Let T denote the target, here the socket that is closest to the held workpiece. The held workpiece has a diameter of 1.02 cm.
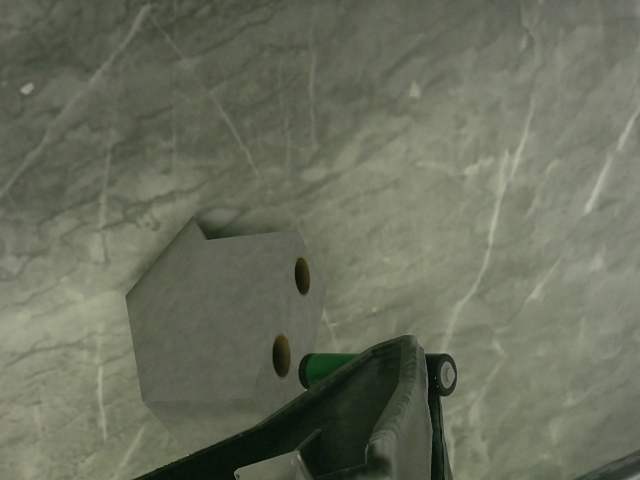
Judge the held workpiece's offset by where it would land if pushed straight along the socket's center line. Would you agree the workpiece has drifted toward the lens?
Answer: Yes

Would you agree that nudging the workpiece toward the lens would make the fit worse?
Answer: Yes

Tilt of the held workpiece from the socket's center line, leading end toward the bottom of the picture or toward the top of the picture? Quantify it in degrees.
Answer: Up, 3°

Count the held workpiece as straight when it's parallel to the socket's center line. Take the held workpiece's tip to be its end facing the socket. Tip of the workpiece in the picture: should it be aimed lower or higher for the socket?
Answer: lower

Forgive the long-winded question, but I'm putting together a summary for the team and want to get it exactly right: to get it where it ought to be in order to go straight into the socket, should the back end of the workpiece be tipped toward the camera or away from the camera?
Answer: Away

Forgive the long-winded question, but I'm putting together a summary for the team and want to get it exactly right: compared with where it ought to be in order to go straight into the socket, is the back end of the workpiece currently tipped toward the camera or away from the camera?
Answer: Toward

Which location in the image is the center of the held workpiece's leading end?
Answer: (308, 371)

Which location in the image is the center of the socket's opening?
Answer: (281, 356)

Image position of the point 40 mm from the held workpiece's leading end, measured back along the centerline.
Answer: (435, 374)

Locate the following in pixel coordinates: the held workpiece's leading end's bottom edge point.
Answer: (308, 390)

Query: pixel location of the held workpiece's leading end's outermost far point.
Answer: (320, 371)

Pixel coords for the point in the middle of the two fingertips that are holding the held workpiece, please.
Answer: (369, 381)

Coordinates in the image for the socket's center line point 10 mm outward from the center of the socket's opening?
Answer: (314, 354)

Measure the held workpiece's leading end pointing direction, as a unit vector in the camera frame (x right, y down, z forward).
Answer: [-0.77, 0.09, 0.63]

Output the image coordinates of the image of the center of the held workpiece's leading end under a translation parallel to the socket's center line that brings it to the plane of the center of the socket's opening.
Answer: (278, 372)

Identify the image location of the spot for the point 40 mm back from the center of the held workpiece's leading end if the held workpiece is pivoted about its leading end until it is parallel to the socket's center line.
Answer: (453, 365)
